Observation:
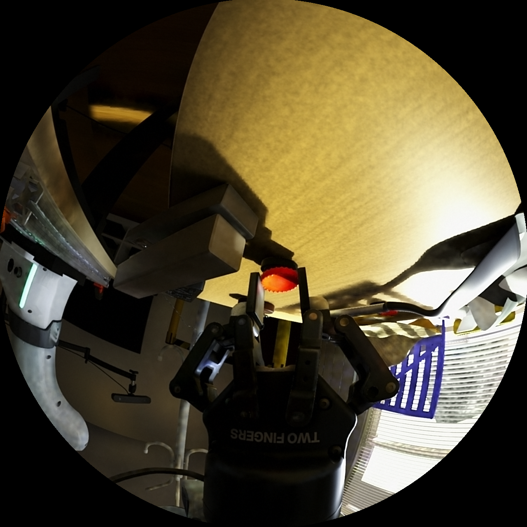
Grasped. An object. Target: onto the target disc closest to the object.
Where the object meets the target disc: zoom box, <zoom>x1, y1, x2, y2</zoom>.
<zoom>230, 230, 330, 330</zoom>
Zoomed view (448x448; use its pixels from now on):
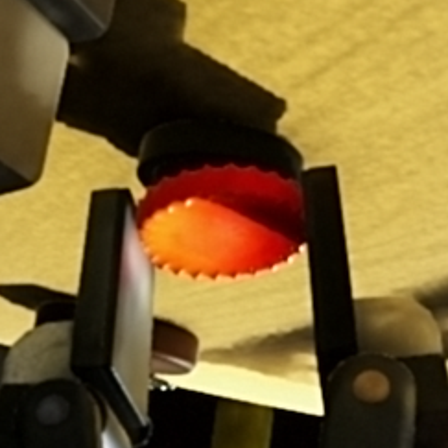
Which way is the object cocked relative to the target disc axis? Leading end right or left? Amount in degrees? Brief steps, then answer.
Leading end at [221, 211]
10 mm back along its center line: [223, 259]
If it were straight, that would be at [214, 263]
The difference has a component of 8.8 px right
At about 5.61 px/mm, that's 8.8 / 5.61 = 1.6 mm
Its rear end leans asin(1.6 / 10) = 9° that way, so its leading end points left
Answer: Left, 9°
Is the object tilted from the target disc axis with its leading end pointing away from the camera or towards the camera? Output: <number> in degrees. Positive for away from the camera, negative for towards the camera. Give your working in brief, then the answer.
If it were straight, the object would be seen about 70° from end-on
It's seen about 59° from end-on
Its rear end leans 70 - 59 = 11° towards the camera, so its leading end points away from the camera
Answer: 11
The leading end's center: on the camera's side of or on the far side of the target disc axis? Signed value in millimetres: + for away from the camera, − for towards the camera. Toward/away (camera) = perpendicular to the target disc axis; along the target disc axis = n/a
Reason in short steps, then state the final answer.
Leading end at [221, 211], target disc at [218, 187]
Gap along the axis ≈ 6.2 mm
Pushed straight on, it lands at [226, 180]
Its miss has a component of 8.2 px towards the camera
Scale that way ≈ 1.95 px/mm
Offset = 8.2 / 1.95 = 4.2 mm
Answer: -4.2
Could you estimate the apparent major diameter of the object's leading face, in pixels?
174 px
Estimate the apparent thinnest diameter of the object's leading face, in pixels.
91 px
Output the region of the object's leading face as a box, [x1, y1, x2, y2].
[134, 161, 308, 252]
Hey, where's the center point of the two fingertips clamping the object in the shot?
[220, 208]
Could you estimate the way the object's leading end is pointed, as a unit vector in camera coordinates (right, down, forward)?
[0.01, -0.81, 0.58]
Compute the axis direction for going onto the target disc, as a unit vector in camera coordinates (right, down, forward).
[0.16, -0.91, 0.39]
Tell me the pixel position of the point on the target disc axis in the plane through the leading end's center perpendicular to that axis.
[214, 217]
